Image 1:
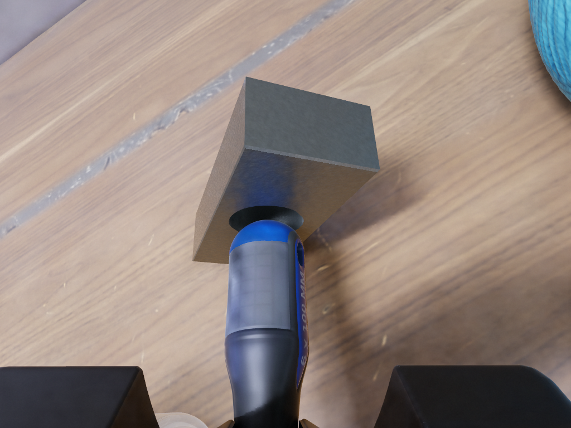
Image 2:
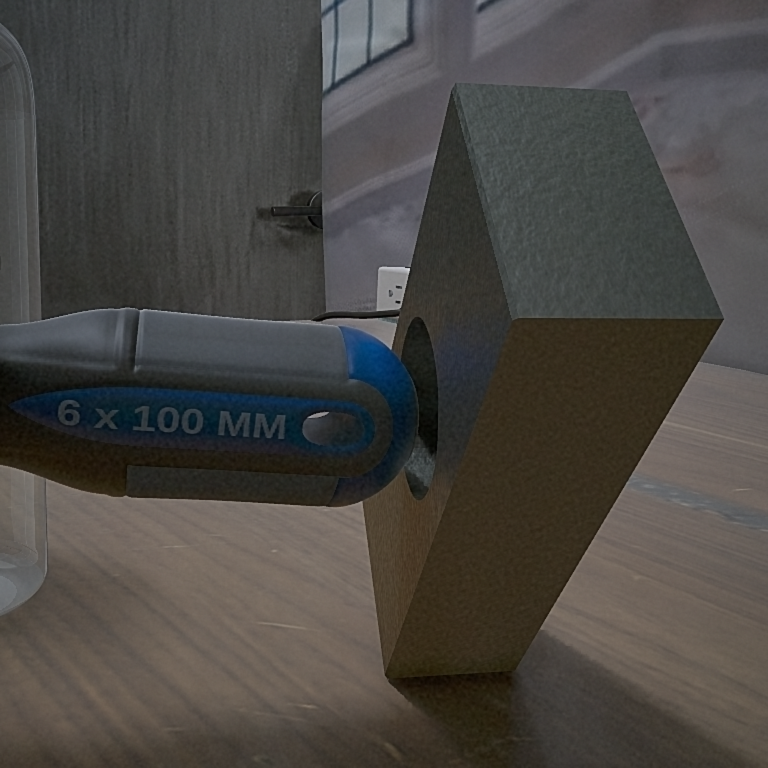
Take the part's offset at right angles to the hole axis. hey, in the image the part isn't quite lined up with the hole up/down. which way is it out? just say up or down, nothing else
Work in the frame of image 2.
down
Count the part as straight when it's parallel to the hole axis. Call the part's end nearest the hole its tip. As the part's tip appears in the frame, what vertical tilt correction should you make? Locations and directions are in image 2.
Tip tilted up
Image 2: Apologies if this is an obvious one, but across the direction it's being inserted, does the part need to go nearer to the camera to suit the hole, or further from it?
nearer
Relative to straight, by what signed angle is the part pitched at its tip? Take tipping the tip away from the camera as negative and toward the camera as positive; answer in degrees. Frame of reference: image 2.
-3°
